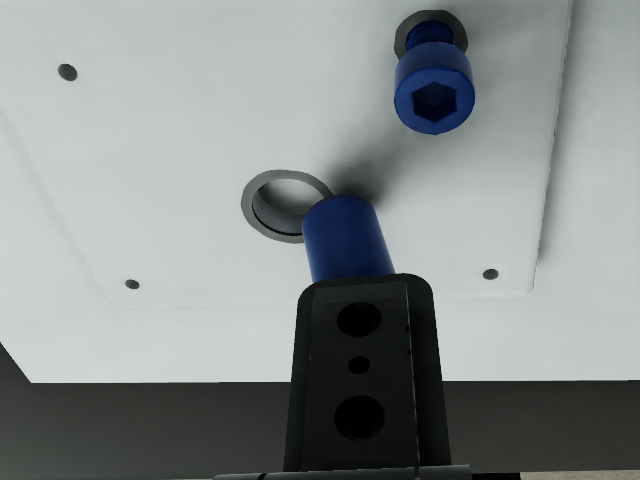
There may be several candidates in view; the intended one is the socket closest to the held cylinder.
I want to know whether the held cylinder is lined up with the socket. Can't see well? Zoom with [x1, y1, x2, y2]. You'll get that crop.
[200, 130, 500, 430]
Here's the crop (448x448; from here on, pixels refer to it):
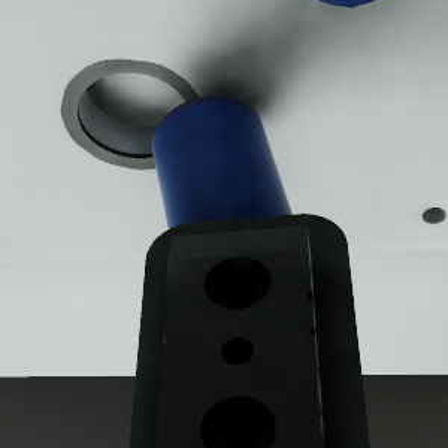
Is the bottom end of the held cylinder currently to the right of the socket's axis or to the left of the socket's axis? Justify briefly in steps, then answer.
Leading end at (207, 138), socket at (133, 117)
Gap along the axis ≈ 5.7 mm
Pushed straight in, it lands at (209, 111)
Its miss has a component of 74.5 px to the right
Scale that way ≈ 6.72 px/mm
Offset = 74.5 / 6.72 = 11.1 mm
Answer: right
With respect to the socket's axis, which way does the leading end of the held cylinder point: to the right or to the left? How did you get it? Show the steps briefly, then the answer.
Leading end at (207, 138)
10 mm back along its center line: (220, 185)
If it were straight, that would be at (203, 188)
The difference has a component of 16.4 px to the right
At about 7.32 px/mm, that's 16.4 / 7.32 = 2.2 mm
Its tail end leans asin(2.2 / 10) = 13° that way, so its leading end points to the left
Answer: left
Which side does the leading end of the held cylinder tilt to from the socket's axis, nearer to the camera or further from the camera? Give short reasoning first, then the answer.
Leading end at (207, 138)
10 mm back along its center line: (220, 185)
If it were straight, that would be at (203, 188)
The difference has a component of 3.4 px nearer to the camera
At about 5.11 px/mm, that's 3.4 / 5.11 = 0.7 mm
Its tail end leans asin(0.7 / 10) = 4° that way, so its leading end points further from the camera
Answer: further
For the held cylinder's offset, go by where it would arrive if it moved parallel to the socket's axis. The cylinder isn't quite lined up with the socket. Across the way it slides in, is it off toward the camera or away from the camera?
toward
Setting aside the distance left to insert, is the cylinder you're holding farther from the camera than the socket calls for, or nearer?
Nearer
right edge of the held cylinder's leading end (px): (262, 137)
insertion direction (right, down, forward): [0.08, -0.70, 0.71]
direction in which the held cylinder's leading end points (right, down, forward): [-0.15, -0.66, 0.73]
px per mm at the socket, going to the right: 6.7
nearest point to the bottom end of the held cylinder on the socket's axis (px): (129, 143)
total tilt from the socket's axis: 13°
